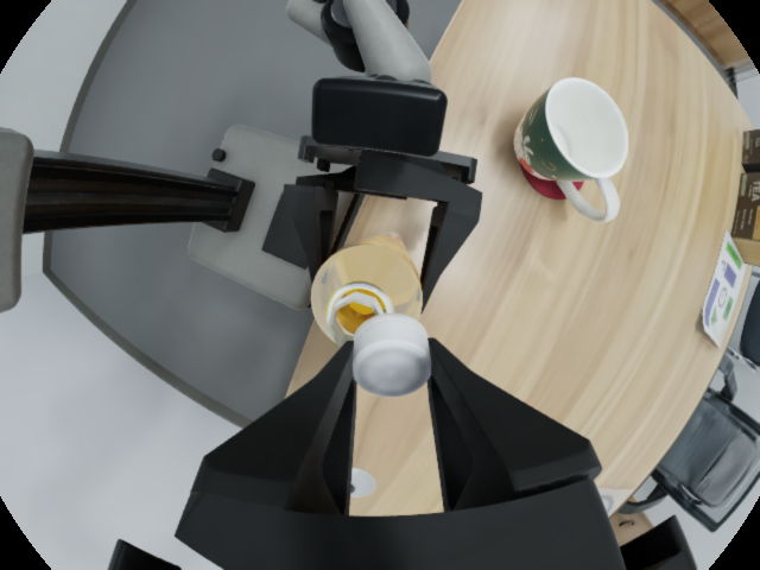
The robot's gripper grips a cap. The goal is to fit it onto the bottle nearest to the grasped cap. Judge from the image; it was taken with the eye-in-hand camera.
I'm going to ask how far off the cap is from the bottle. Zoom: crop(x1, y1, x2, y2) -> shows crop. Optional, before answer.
crop(280, 250, 490, 460)
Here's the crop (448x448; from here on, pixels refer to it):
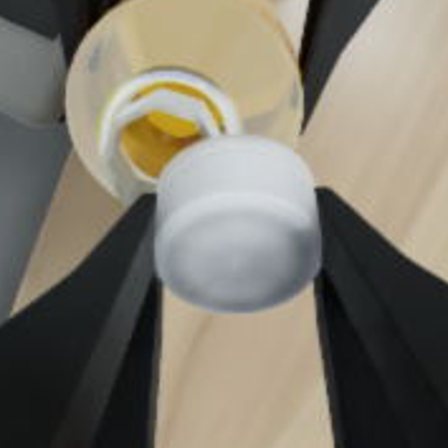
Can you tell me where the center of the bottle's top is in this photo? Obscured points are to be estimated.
(160, 162)
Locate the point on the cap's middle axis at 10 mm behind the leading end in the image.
(237, 238)
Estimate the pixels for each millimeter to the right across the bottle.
5.1
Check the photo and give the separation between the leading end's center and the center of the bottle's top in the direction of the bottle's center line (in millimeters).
7.2
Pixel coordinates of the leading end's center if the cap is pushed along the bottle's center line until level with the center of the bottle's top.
(236, 187)
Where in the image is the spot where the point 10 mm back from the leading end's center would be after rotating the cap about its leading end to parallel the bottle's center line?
(235, 223)
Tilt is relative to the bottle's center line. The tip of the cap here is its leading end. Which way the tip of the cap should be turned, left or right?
It should be turned to the right.
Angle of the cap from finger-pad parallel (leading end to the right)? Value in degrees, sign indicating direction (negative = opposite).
0
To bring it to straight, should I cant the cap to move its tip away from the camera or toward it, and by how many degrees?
Tip away from the camera, 17°
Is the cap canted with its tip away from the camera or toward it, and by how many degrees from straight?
Tip toward the camera, 17°
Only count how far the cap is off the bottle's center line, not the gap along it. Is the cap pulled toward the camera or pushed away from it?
pushed
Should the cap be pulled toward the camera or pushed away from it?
pulled
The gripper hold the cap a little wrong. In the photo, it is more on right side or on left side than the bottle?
Right side
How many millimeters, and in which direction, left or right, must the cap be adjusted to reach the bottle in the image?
15.5 mm, left
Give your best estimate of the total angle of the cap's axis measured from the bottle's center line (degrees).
18
